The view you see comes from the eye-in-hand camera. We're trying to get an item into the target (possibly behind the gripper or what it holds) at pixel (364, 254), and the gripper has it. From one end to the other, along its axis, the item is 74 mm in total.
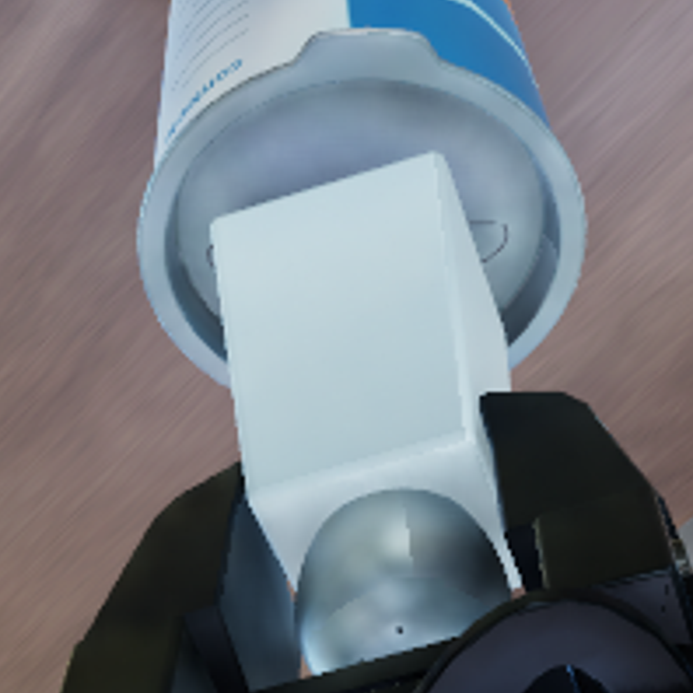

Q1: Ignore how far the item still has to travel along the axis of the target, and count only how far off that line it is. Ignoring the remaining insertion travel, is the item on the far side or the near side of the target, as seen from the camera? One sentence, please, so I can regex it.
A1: It is on the far side.

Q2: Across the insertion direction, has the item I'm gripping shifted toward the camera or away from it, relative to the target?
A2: It has shifted away from the camera.

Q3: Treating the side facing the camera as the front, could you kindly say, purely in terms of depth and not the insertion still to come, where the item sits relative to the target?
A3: Behind it
